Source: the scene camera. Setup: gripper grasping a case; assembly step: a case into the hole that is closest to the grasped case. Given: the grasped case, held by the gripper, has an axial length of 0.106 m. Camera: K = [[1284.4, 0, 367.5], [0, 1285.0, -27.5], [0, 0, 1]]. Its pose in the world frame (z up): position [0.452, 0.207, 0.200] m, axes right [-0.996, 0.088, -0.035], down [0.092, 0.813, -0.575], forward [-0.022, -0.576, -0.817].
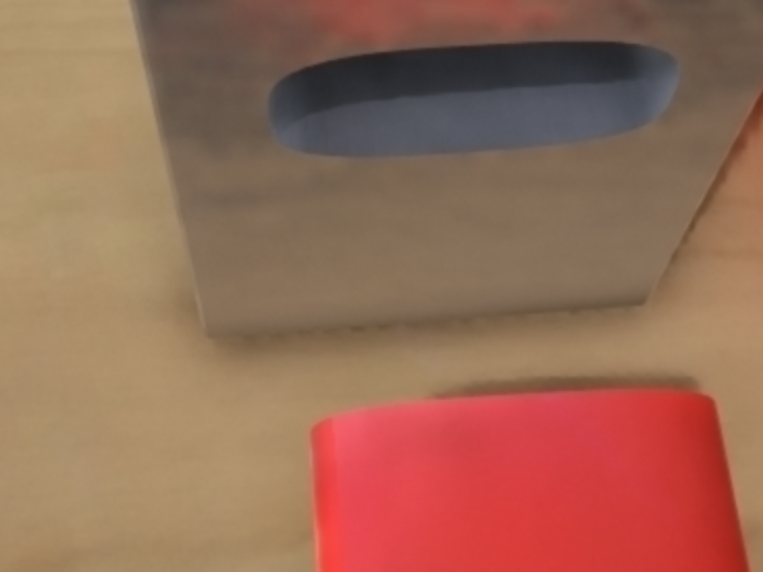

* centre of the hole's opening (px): (474, 102)
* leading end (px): (512, 426)
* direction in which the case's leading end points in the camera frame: [-0.08, -0.79, 0.61]
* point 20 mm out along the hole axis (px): (500, 268)
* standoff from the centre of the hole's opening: 33.4 mm
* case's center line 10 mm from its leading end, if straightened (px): (527, 527)
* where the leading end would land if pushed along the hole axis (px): (469, 142)

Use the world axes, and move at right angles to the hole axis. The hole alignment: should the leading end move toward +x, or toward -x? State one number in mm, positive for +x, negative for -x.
-0.2

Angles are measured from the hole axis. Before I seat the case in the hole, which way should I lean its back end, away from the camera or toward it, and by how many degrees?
Away from the camera, by 2 degrees.

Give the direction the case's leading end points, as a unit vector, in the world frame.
[-0.01, -1.00, -0.04]

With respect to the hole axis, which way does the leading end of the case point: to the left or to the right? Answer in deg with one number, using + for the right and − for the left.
0

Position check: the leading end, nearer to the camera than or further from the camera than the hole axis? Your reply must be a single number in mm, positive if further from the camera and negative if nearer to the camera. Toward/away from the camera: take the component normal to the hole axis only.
9.8

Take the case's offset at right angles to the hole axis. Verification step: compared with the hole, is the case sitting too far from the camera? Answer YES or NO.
YES
